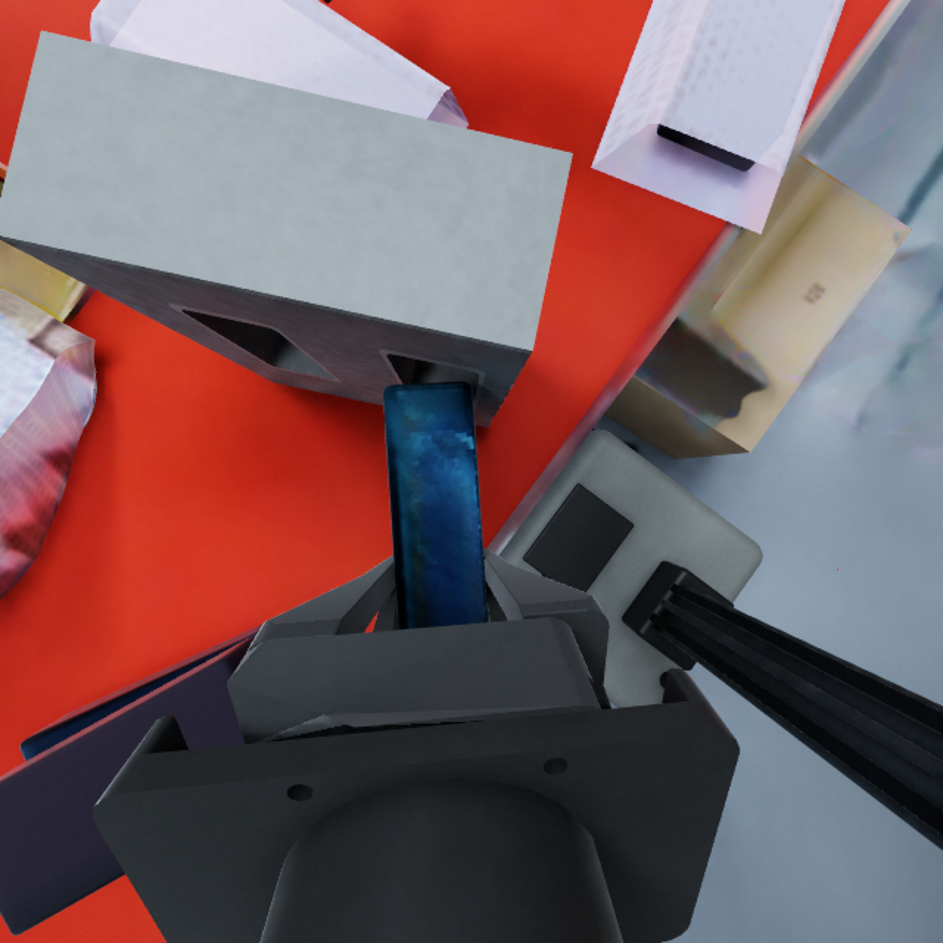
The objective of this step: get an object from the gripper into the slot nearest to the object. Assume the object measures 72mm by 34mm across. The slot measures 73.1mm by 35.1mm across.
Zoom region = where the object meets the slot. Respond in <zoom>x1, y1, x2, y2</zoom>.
<zoom>230, 340, 610, 720</zoom>
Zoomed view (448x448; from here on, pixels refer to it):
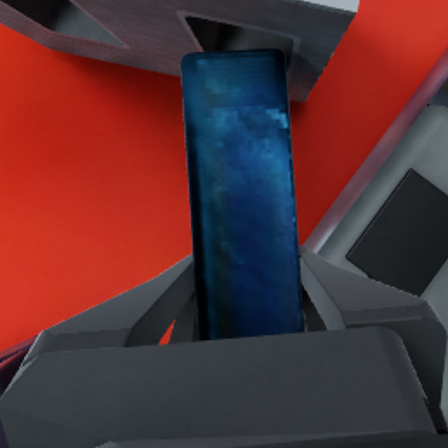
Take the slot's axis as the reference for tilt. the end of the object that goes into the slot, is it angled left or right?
left
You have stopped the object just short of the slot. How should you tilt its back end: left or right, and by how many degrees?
Left, 15°
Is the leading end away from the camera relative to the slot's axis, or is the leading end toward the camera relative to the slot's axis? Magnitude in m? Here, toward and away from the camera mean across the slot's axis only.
Unclear from this view: probably between 0.0010 m toward and 0.0120 m away. A closer look or another angle would help.
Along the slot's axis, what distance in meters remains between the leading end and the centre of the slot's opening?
0.0058 m
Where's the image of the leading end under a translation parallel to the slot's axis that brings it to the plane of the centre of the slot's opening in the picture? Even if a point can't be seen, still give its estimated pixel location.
(240, 54)
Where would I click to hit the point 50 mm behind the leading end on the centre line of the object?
(246, 197)
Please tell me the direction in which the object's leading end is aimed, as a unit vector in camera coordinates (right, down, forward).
[-0.07, -1.00, 0.00]
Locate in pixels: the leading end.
(237, 69)
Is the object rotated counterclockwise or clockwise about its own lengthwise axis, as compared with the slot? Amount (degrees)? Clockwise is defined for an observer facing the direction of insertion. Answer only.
Clockwise, 1°
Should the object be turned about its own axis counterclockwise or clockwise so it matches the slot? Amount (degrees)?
Counterclockwise, 1°
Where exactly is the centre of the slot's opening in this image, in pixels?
(244, 54)
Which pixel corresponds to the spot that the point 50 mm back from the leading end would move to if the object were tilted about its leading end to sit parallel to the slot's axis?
(211, 195)
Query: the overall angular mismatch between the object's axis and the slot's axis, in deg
16°
